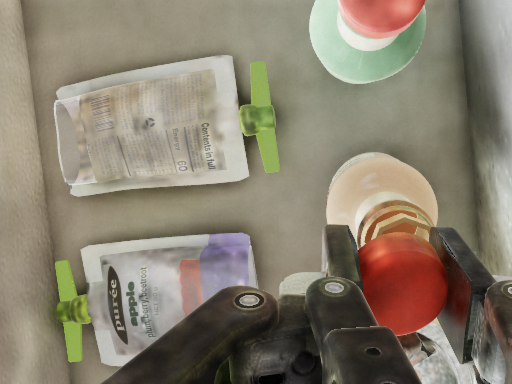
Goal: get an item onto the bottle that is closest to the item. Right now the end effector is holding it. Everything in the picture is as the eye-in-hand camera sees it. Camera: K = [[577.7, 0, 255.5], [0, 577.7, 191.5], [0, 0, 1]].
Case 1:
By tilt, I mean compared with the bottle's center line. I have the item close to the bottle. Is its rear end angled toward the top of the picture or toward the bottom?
Bottom
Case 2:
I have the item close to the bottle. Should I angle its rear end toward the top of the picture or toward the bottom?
Top
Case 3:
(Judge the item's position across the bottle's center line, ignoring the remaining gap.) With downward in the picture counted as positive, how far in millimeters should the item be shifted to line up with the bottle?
-2.7 mm
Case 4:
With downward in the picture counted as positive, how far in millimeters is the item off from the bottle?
+2.7 mm
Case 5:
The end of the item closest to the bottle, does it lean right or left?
It leans left.
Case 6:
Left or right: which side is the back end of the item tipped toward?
Right
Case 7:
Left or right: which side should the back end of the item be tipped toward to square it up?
Left
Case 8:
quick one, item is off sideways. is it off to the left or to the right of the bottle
to the left
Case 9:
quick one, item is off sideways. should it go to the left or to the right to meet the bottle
to the right
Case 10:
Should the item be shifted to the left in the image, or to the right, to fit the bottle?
It should be shifted to the right.
